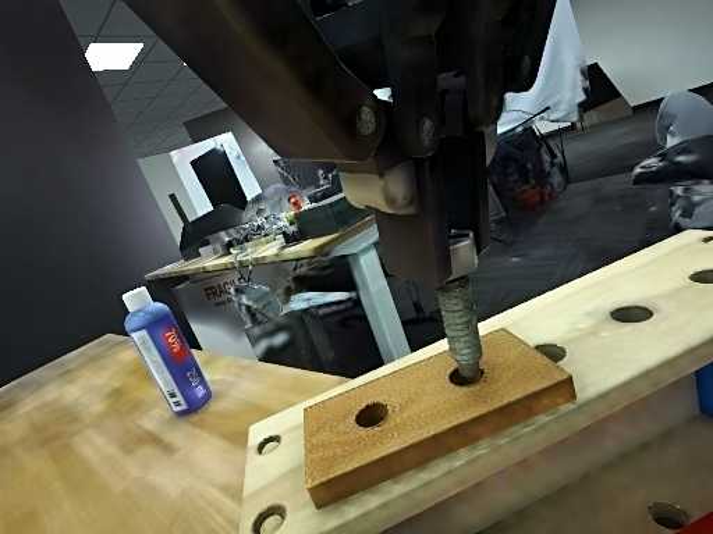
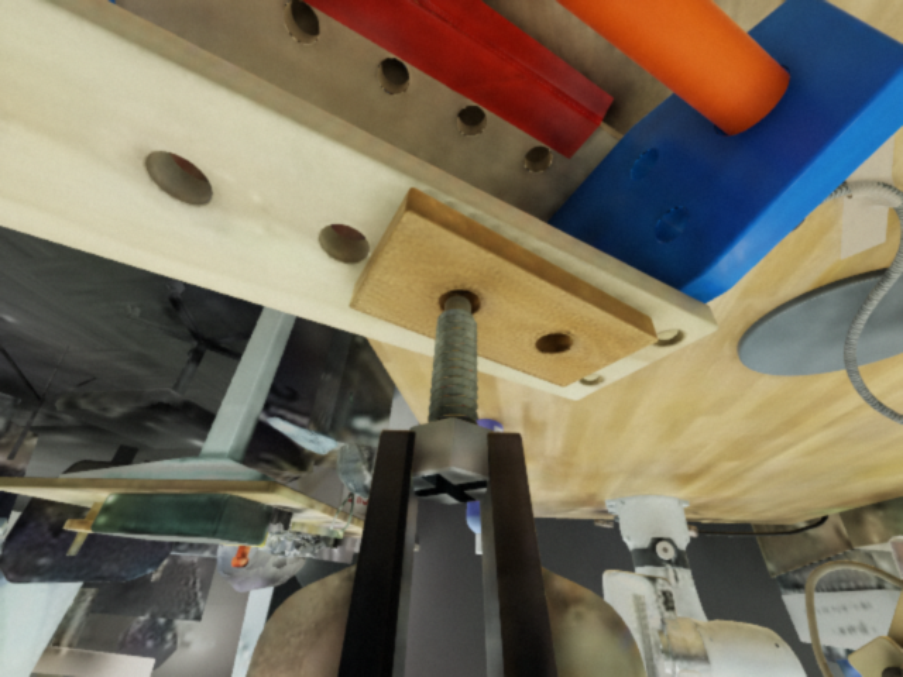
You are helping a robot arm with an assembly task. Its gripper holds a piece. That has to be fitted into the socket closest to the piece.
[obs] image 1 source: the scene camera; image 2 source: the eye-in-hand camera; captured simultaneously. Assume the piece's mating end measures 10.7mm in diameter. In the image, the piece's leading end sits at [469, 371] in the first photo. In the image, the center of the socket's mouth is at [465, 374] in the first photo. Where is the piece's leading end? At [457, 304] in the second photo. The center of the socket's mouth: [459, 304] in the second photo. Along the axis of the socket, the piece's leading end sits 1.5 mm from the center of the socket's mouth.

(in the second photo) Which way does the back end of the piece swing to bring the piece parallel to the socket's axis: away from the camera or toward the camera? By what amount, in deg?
Away, 6.8 degrees

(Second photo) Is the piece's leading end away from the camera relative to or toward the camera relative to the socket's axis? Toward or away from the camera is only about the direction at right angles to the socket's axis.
Toward

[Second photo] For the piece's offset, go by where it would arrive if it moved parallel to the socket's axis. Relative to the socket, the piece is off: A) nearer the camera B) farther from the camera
A

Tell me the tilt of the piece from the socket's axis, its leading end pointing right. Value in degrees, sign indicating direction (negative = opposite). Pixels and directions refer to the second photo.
-0.4
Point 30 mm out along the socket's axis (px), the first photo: [442, 301]
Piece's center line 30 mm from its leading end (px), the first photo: [455, 298]
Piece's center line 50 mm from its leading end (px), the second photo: [450, 482]
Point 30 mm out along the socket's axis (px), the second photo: [455, 399]
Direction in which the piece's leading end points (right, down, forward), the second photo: [0.04, -0.75, 0.66]
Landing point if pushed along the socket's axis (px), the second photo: [458, 300]
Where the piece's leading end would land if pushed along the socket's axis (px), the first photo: [471, 374]
